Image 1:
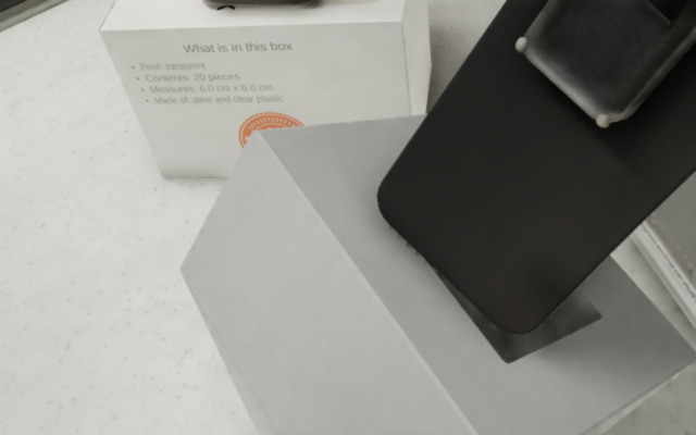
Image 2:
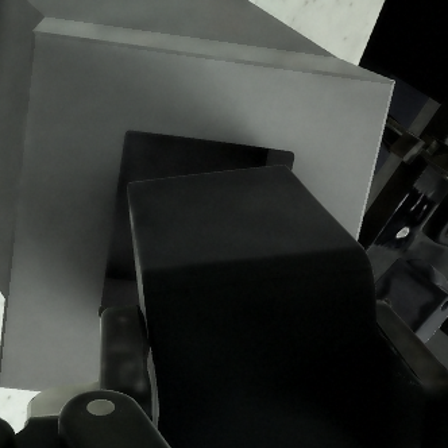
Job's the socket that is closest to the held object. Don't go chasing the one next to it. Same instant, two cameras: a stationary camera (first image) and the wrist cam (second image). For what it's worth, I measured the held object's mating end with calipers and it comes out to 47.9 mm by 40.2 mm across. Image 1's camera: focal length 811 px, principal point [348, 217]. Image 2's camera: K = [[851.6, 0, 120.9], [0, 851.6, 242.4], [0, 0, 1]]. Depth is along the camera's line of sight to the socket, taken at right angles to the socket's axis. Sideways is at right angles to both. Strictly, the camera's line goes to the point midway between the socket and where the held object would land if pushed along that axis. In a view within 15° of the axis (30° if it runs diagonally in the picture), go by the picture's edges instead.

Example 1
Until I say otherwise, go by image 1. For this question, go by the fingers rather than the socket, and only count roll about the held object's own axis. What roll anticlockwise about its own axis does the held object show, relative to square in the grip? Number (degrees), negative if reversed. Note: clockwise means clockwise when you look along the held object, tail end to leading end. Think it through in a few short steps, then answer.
Across its leading end, its midline runs from [415, 187] to [539, 302]
Square in the fingers, that would run from [420, 184] to [536, 305]
So it's rolled about 6° anticlockwise
Answer: 6

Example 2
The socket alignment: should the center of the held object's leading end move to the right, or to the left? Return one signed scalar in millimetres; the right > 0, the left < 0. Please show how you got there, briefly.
Leading end at [476, 243], socket at [491, 257]
Gap along the axis ≈ 2.2 mm
Pushed straight in, it lands at [471, 249]
Its miss has a component of 20.7 px to the left
Scale that way ≈ 4.06 px/mm
Offset = 20.7 / 4.06 = 5.1 mm
Answer: 5.1

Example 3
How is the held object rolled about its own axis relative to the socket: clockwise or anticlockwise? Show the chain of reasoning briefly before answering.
Across its leading end, its midline runs from [415, 187] to [539, 302]
Matched to the socket, that would run from [427, 182] to [529, 309]
So it's rolled about 14° anticlockwise
Answer: anticlockwise

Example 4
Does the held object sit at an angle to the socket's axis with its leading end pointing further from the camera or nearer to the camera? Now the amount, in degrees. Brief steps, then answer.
Leading end at [476, 243]
30 mm back along its center line: [549, 158]
If it were straight, that would be at [549, 158]
The difference has a component of 0.3 px nearer to the camera
At about 1.95 px/mm, that's 0.3 / 1.95 = 0.2 mm
Its tail end leans asin(0.2 / 30) = 0° that way
Answer: 0°
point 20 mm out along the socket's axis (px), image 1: [539, 203]
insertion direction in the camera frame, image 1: [-0.45, 0.66, 0.60]
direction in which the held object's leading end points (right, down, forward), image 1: [-0.45, 0.66, 0.60]
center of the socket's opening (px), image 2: [194, 236]
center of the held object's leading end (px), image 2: [210, 254]
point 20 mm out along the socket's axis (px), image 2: [203, 262]
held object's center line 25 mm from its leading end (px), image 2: [224, 289]
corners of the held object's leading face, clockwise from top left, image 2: [126, 187], [282, 169], [290, 318], [142, 335]
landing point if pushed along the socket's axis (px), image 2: [209, 252]
